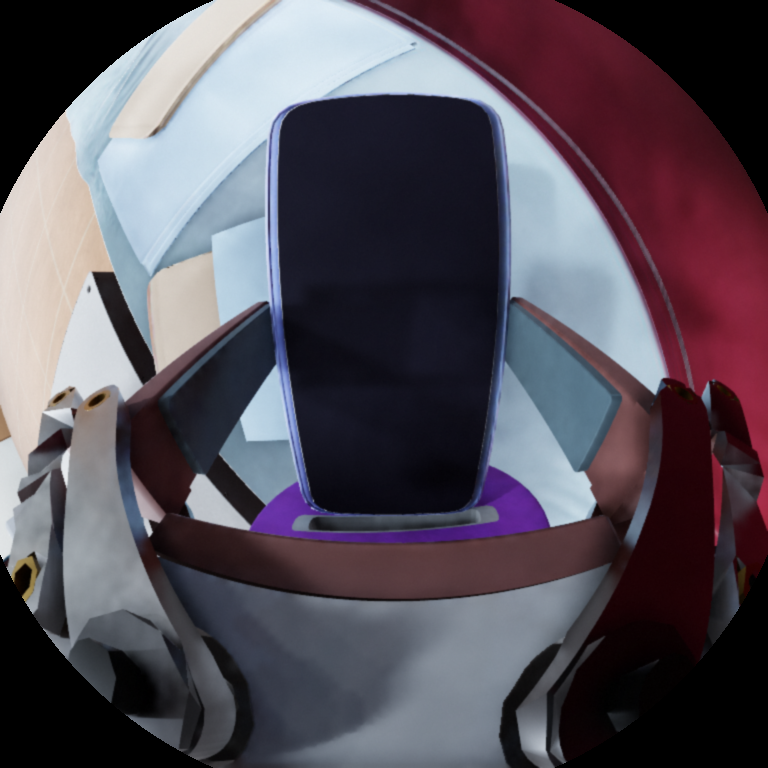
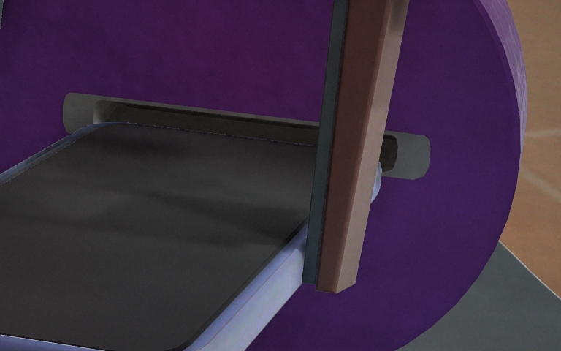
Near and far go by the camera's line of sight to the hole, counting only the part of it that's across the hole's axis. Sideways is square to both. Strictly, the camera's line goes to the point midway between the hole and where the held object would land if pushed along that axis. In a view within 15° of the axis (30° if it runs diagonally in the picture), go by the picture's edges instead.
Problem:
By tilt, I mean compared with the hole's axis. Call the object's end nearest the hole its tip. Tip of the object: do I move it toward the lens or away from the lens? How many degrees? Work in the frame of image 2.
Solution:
Toward the lens, 4°
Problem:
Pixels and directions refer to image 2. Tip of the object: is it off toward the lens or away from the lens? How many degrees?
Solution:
Away from the lens, 4°
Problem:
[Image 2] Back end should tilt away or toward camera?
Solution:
away
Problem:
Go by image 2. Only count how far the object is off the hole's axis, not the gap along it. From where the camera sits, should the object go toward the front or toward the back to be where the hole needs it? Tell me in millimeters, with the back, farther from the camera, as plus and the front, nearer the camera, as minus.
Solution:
-2.0 mm
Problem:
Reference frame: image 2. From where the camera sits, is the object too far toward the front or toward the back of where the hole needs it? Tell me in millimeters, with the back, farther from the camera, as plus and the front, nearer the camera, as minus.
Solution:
+2.0 mm
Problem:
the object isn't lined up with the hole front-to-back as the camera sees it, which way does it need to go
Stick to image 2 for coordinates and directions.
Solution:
forward, toward the camera
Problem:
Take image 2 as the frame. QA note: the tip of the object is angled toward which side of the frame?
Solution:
Right
